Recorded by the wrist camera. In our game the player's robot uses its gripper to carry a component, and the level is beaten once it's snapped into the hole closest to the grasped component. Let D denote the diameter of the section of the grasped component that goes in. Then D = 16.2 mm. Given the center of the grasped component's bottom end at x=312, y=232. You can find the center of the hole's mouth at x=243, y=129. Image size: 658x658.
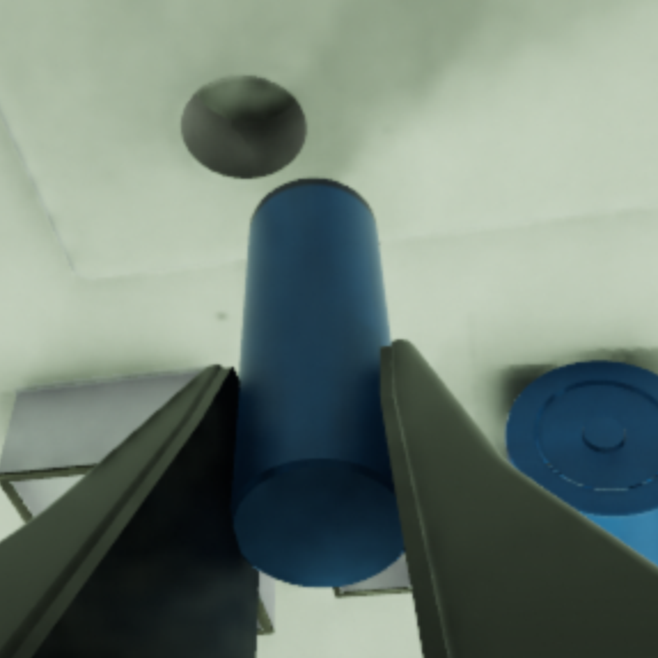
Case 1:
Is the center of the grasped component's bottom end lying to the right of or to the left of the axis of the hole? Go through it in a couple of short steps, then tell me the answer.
Leading end at x=312, y=232, hole at x=243, y=129
Gap along the axis ≈ 16.0 mm
Pushed straight in, it lands at x=312, y=154
Its miss has a component of 69.9 px to the right
Scale that way ≈ 7.35 px/mm
Offset = 69.9 / 7.35 = 9.5 mm
So: Right
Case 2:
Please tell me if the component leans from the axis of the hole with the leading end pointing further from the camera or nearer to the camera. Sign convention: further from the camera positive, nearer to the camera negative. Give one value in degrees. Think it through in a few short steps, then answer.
If it were straight, the component would be seen about 42° from end-on
It's seen about 31° from end-on
Its tail end leans 42 - 31 = 11° nearer to the camera, so its leading end points further from the camera
So: 11
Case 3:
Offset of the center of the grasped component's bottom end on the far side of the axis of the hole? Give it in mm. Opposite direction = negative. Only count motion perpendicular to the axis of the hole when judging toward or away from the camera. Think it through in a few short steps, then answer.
Leading end at x=312, y=232, hole at x=243, y=129
Gap along the axis ≈ 16.0 mm
Pushed straight in, it lands at x=312, y=154
Its miss has a component of 22.8 px further from the camera
Scale that way ≈ 5.95 px/mm
Offset = 22.8 / 5.95 = 3.8 mm
So: 3.8
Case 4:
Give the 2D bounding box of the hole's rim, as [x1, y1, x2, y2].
[181, 77, 306, 178]
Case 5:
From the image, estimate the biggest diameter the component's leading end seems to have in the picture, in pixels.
128
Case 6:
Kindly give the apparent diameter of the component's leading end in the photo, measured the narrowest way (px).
109
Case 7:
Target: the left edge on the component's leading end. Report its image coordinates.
x=249, y=229
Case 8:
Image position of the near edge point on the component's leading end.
x=316, y=175
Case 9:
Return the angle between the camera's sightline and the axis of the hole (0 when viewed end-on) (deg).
36
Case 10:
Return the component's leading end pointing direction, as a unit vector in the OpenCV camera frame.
[0.05, -0.56, 0.82]
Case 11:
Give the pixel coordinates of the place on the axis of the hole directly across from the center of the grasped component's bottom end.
x=237, y=206
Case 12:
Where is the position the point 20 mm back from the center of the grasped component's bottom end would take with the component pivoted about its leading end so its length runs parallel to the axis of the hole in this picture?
x=313, y=350
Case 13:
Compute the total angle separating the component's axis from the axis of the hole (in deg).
10
